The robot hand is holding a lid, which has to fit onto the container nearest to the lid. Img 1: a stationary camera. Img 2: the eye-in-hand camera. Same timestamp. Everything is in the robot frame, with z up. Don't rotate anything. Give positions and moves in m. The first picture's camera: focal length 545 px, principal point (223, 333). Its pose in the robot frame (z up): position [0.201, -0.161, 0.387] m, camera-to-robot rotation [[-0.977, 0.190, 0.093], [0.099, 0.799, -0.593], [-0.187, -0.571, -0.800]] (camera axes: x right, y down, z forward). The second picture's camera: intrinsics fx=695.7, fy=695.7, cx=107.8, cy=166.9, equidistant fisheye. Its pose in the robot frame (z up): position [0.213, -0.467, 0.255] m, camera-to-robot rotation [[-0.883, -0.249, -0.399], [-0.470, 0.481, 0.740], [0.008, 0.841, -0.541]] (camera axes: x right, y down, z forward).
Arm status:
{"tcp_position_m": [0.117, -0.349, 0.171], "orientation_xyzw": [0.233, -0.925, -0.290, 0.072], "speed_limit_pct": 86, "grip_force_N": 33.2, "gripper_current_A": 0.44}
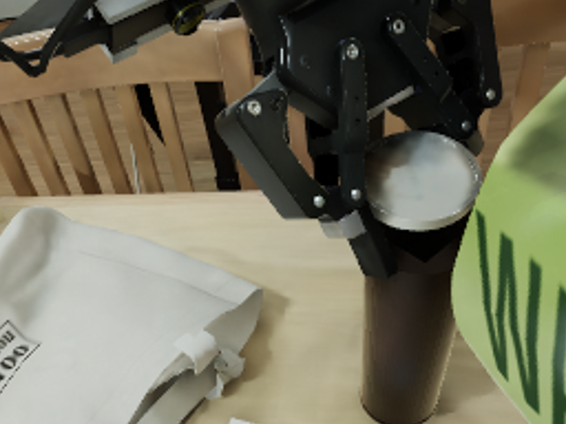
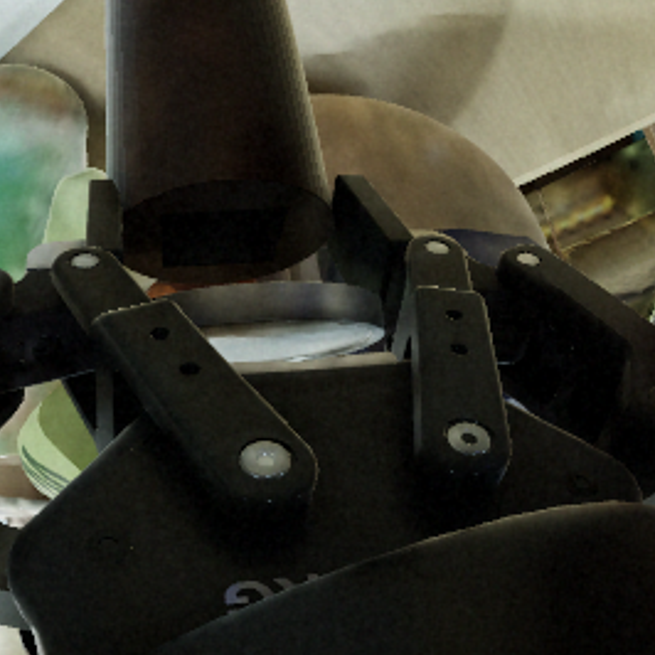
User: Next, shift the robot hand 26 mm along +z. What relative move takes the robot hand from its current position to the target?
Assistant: [0.000, 0.000, 0.026]
